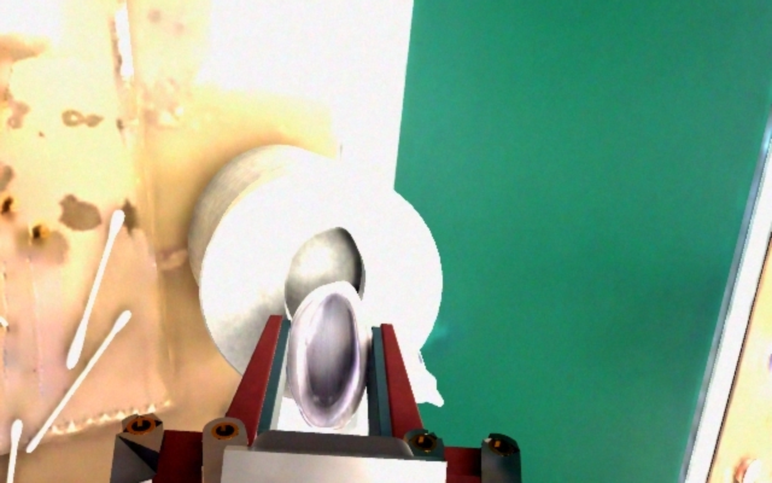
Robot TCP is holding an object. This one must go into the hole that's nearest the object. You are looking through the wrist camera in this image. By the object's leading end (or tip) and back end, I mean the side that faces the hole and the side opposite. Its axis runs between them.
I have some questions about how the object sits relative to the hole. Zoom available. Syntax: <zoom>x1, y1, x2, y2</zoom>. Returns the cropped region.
<zoom>110, 170, 420, 480</zoom>
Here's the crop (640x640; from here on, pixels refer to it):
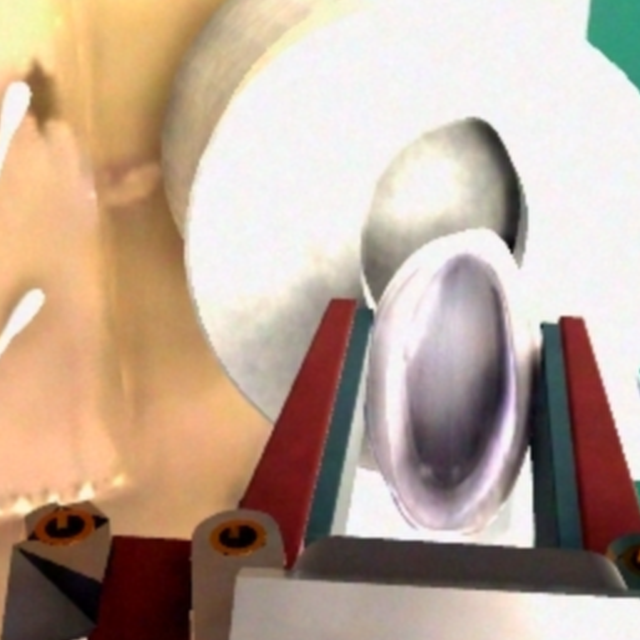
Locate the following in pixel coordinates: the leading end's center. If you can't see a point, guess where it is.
(453, 361)
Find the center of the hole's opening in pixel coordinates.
(444, 249)
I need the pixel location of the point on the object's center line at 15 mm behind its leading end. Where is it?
(452, 387)
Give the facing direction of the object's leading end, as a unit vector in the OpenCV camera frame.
[-0.08, -0.11, 0.99]
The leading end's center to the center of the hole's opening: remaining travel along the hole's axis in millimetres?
11 mm
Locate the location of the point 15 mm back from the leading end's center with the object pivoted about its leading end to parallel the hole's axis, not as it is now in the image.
(461, 397)
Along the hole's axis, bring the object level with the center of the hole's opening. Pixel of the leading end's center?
(448, 337)
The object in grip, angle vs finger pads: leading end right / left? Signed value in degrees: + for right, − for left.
0
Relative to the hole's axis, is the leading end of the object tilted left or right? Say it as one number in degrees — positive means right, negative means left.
4
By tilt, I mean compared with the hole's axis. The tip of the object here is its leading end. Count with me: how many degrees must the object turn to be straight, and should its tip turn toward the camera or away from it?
8 degrees, toward the camera.
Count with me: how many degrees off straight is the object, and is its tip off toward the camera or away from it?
8 degrees, away from the camera.
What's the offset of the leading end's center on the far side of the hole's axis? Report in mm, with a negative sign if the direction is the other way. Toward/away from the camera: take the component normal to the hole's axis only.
16
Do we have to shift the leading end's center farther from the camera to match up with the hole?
no
